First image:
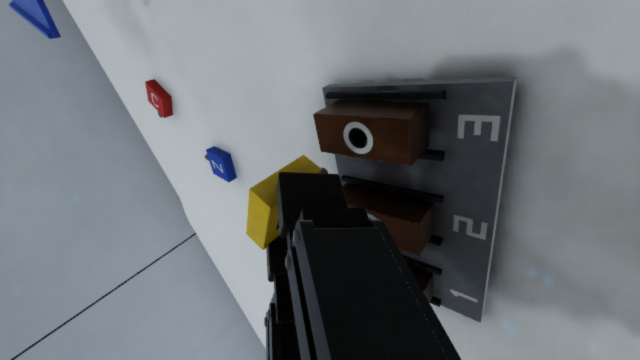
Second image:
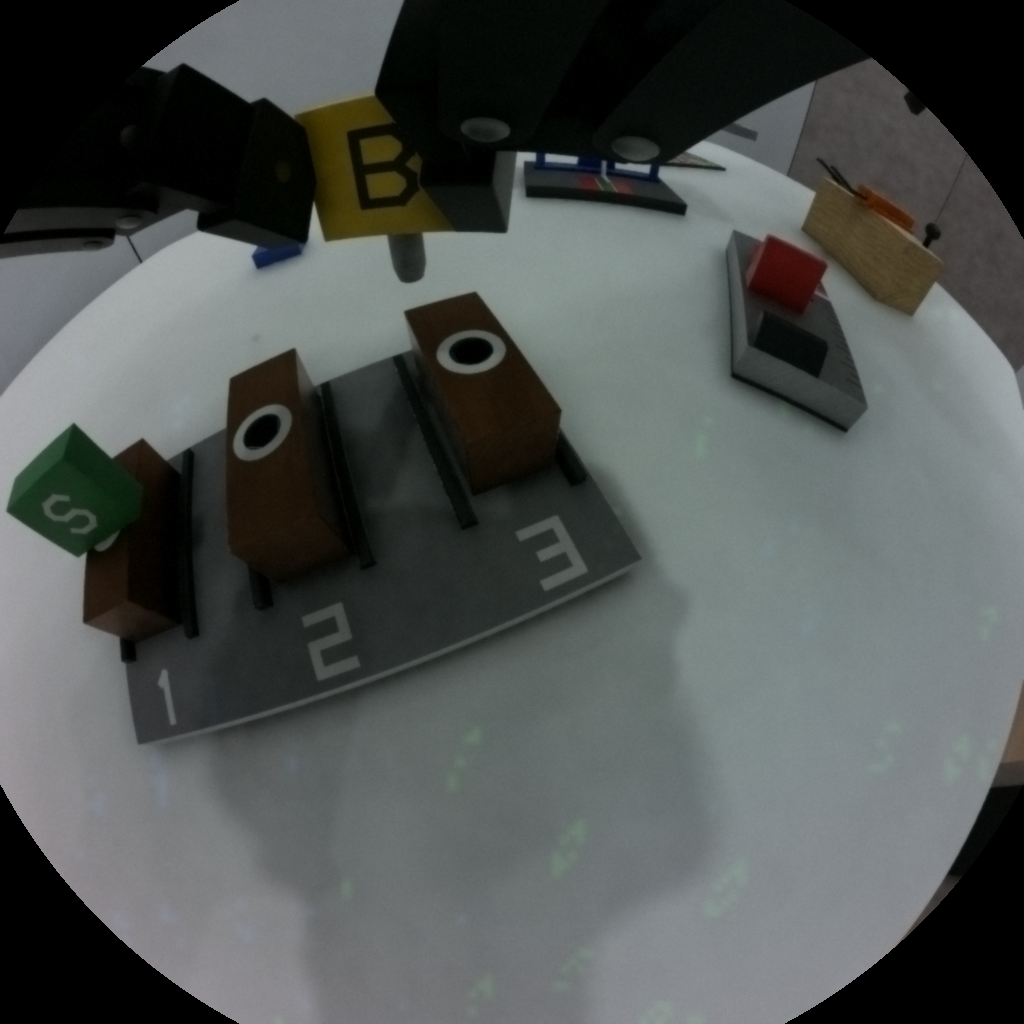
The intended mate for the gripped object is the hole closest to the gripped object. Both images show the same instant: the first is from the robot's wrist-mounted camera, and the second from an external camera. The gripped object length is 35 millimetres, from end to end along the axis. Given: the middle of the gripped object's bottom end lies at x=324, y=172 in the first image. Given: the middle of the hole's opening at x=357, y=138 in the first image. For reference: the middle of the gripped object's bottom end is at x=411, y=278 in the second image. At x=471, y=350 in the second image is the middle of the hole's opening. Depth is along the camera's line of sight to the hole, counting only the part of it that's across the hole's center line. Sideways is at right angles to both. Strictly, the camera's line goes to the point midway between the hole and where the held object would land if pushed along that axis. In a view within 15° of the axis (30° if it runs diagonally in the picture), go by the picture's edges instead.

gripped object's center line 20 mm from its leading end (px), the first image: x=289, y=198
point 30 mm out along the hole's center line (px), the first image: x=310, y=173
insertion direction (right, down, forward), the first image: [0.62, -0.49, 0.61]
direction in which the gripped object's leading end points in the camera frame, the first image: [0.63, -0.47, 0.62]
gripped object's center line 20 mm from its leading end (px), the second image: x=396, y=177
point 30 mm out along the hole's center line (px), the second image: x=459, y=212
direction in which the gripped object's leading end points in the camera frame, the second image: [-0.01, 0.47, 0.88]
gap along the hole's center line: 16.5 mm
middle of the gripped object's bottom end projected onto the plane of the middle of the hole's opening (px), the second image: x=424, y=344
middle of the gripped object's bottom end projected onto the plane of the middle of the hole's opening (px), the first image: x=347, y=154

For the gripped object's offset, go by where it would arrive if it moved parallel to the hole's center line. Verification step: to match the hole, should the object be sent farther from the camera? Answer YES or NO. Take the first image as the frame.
NO

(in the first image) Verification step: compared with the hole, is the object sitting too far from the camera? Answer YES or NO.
YES

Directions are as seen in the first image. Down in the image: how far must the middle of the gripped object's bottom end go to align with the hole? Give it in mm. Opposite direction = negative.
-2.7

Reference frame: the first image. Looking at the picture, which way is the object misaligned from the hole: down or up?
Down

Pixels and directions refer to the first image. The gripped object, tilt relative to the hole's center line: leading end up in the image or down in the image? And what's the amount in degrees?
1 degree down

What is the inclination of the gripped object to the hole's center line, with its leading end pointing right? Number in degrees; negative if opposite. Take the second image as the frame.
-1
